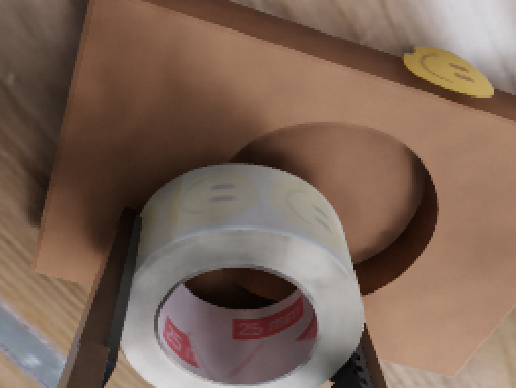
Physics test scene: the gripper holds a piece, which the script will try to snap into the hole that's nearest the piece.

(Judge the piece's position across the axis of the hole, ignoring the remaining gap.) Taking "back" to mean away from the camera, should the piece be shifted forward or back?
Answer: forward
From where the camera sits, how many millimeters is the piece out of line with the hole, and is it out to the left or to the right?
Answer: 25.2 mm, to the left
